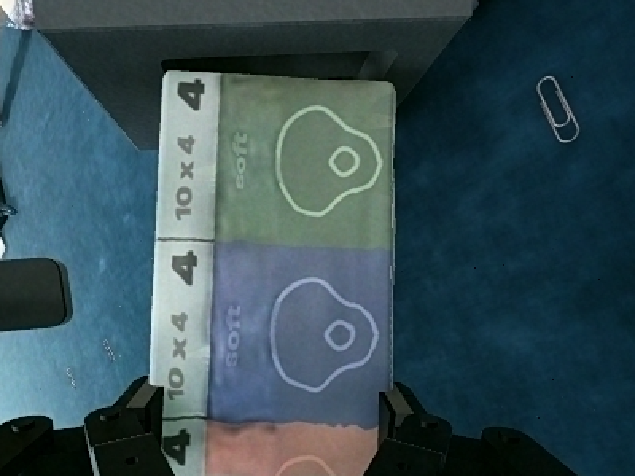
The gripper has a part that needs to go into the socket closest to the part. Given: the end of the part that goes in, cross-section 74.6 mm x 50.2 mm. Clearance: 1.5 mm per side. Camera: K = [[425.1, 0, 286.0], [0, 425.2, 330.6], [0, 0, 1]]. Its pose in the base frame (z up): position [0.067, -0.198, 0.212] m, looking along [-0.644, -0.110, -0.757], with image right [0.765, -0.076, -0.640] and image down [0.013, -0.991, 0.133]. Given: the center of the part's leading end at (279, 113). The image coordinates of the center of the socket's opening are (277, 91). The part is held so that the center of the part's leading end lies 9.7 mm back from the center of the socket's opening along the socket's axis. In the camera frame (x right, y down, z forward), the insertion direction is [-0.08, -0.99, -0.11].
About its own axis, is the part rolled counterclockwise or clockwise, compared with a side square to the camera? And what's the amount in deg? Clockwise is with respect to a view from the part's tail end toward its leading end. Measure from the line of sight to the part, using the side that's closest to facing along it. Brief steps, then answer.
Across its leading end, its midline runs from (180, 109) to (376, 118)
Square to the camera, that would run from (180, 108) to (375, 118)
So it's rolled about 0°
So: 0°
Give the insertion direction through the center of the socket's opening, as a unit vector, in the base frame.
[0.00, 1.00, 0.00]
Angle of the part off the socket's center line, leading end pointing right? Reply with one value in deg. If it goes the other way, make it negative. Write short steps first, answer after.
Leading end at (279, 113)
50 mm back along its center line: (274, 247)
If it were straight, that would be at (289, 249)
The difference has a component of 13.9 px left
At about 2.66 px/mm, that's 13.9 / 2.66 = 5.2 mm
Its tail end leans asin(5.2 / 50) = 6° that way, so its leading end points right
So: 6
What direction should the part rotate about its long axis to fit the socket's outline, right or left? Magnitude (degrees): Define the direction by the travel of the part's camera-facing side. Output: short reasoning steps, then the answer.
Across its leading end, its midline runs from (180, 109) to (376, 118)
Matched to the socket, that would run from (179, 106) to (374, 120)
So it's rolled about 3° left
So: right, 3°
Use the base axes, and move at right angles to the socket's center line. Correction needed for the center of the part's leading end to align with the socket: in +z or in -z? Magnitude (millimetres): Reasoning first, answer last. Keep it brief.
Move right ≈ -0.1 mm, along [0.77, 0.00, -0.63]
Move away from the camera ≈ 4.9 mm, along [-0.63, 0.00, -0.77]
z: -0.1 × -0.63 + 4.9 × -0.77 = -3.7 mm
So: -z, 3.7 mm
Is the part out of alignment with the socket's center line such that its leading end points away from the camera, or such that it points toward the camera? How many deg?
away, 9°
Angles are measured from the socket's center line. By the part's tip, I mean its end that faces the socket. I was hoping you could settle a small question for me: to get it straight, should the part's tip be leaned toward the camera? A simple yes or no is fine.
Yes
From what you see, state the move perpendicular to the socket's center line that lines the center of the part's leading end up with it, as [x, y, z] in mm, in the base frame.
[-3.2, 0.0, -3.7]
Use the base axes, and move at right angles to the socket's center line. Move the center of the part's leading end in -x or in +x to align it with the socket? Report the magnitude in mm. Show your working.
Move right ≈ -0.1 mm, along [0.77, 0.00, -0.63]
Move away from the camera ≈ 4.9 mm, along [-0.63, 0.00, -0.77]
x: -0.1 × 0.77 + 4.9 × -0.63 = -3.2 mm
So: -x, 3.2 mm
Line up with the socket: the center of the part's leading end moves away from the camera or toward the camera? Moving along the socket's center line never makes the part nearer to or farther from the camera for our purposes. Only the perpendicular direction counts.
away
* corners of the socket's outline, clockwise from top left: (158, 58), (400, 49), (359, 115), (184, 123)
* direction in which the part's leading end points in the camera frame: [0.03, -1.00, 0.04]
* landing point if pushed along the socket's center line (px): (276, 86)
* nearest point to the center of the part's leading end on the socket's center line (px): (279, 118)
